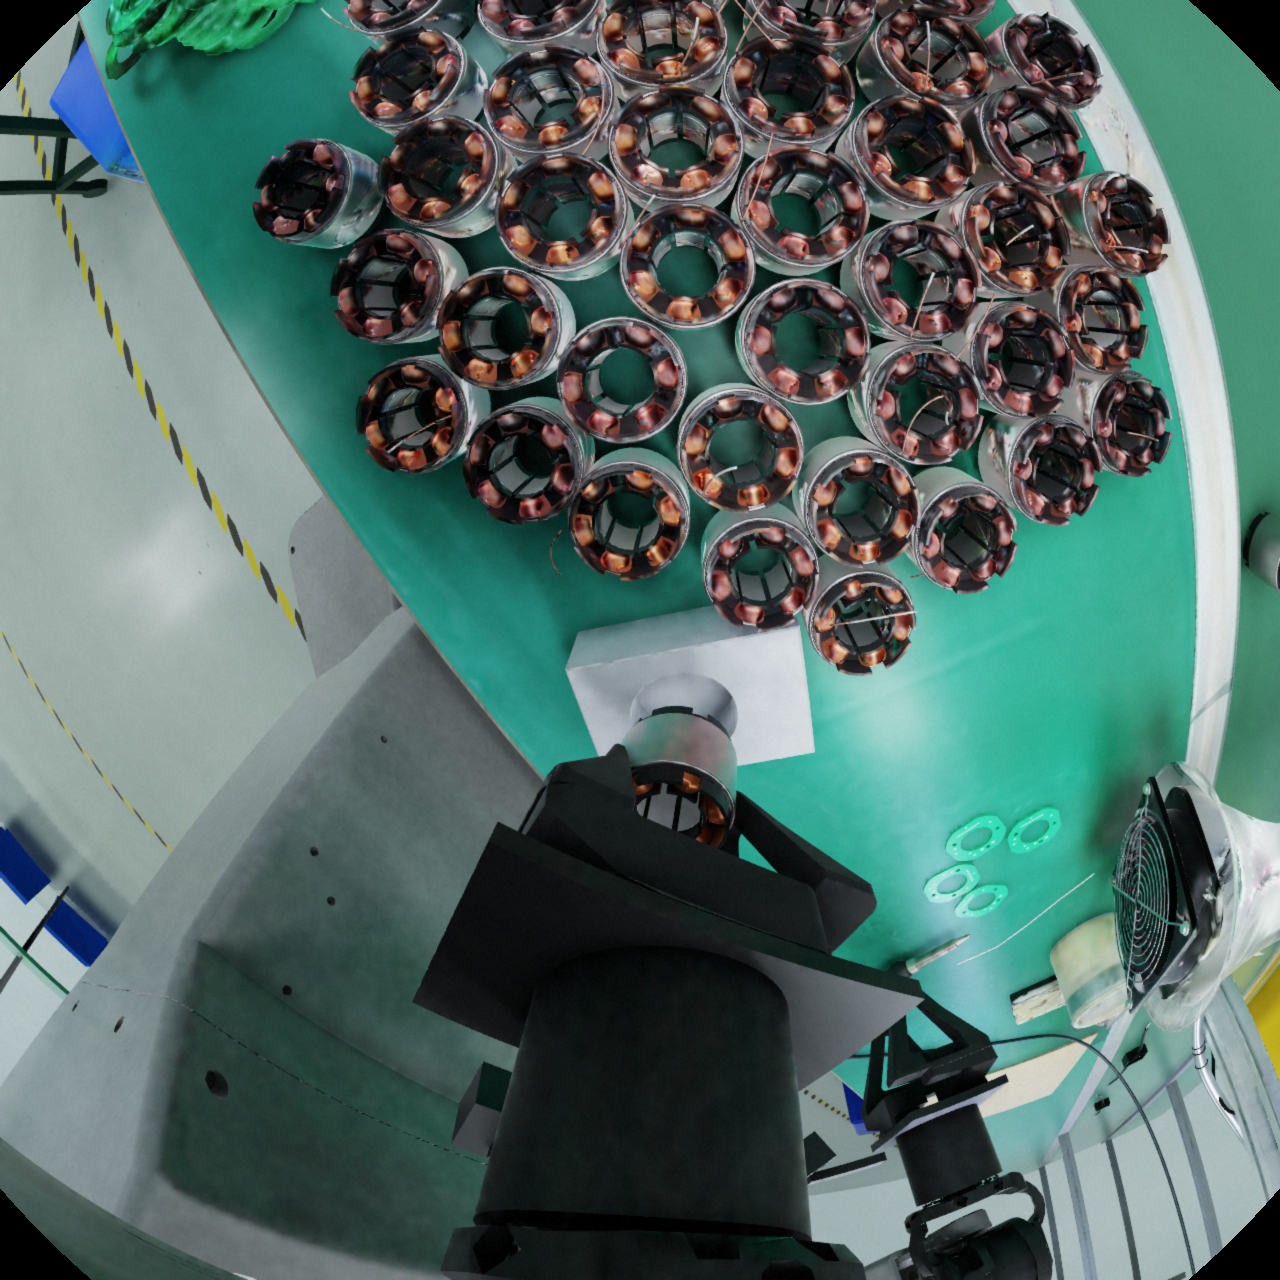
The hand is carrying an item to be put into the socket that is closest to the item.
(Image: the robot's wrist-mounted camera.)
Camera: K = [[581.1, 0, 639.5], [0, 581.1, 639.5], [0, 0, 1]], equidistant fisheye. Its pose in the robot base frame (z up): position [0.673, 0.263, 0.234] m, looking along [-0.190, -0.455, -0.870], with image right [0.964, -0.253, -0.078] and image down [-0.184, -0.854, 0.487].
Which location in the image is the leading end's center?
x=679, y=749
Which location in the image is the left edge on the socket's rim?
x=629, y=716
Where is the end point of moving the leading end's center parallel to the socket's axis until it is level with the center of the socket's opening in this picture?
x=681, y=705
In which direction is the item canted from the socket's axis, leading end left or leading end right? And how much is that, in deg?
Right, 4 deg
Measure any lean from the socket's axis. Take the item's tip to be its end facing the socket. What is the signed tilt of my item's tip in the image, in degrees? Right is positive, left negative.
4°
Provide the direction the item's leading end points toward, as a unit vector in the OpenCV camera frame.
[0.15, -0.46, 0.88]
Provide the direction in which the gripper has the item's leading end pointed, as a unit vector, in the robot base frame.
[0.06, -0.05, -1.00]
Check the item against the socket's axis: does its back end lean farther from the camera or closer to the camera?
Closer
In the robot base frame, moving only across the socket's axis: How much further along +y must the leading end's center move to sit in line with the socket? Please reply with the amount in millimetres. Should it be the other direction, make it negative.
-6.5
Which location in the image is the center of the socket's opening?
x=683, y=717
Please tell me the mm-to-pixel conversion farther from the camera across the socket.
1.9
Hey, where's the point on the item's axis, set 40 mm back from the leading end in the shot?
x=667, y=823
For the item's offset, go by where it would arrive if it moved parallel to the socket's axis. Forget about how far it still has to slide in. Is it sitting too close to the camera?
Yes
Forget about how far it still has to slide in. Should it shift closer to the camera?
No
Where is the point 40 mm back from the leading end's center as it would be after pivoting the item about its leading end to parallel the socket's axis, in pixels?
x=676, y=826
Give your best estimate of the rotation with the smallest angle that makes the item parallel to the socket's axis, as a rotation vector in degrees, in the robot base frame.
[3, 4, 0]
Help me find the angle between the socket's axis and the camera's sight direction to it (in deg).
37 deg
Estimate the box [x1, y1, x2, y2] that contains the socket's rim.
[630, 672, 737, 758]
